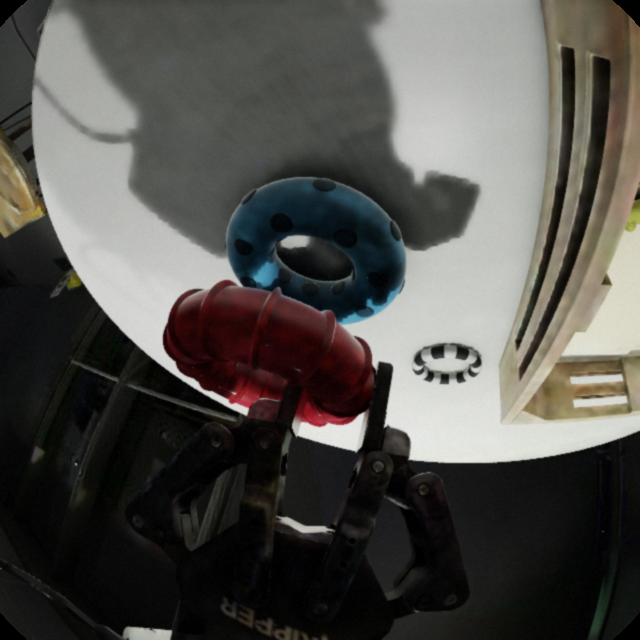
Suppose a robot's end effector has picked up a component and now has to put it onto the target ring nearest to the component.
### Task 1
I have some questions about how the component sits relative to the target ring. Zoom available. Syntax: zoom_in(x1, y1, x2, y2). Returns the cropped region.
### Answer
zoom_in(160, 140, 460, 440)
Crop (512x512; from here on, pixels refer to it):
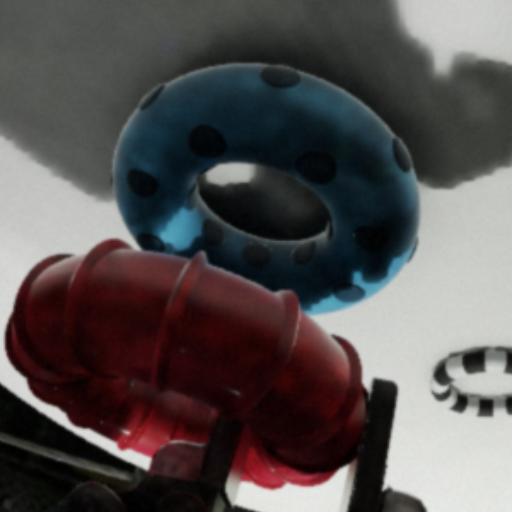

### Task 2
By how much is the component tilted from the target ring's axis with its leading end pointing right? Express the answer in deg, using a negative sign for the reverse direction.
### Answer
1

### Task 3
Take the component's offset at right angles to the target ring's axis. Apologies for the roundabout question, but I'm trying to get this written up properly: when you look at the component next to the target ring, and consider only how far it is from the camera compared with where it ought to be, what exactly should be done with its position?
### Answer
Move it closer to the camera

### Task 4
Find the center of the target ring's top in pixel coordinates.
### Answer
(249, 243)

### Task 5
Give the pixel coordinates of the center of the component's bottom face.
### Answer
(199, 340)

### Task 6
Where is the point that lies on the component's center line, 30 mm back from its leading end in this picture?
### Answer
(163, 440)

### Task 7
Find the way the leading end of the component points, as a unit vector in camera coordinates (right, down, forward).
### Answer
[0.24, -0.81, 0.54]

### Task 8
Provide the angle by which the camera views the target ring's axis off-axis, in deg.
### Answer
51 degrees

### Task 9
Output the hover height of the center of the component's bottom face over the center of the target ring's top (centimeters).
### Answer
3.10 cm

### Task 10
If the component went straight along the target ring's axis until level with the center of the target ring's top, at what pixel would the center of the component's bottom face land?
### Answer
(229, 255)

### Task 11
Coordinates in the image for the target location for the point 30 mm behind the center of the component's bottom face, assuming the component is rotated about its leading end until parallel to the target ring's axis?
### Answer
(165, 440)
